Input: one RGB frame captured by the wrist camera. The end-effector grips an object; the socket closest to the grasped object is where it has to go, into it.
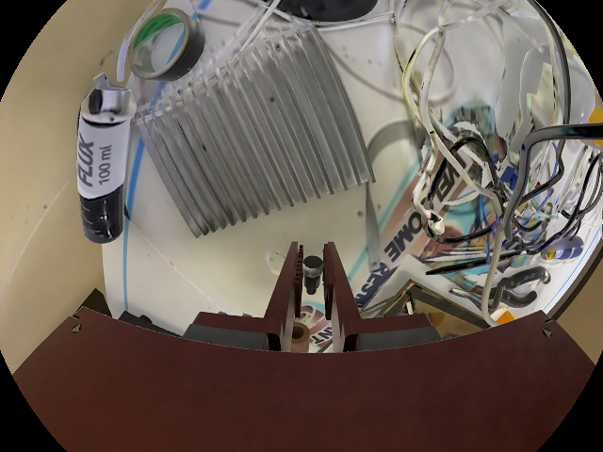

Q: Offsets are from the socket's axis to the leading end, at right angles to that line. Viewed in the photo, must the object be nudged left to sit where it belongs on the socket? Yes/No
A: Yes
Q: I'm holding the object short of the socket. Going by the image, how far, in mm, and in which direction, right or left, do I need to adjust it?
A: 10 mm, left
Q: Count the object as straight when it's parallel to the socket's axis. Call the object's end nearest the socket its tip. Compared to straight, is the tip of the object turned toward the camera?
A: No
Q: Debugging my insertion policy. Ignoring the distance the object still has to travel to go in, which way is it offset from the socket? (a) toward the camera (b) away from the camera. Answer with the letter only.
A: b
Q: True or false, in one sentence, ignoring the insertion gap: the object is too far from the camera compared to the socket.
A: True, it is too far from the camera.
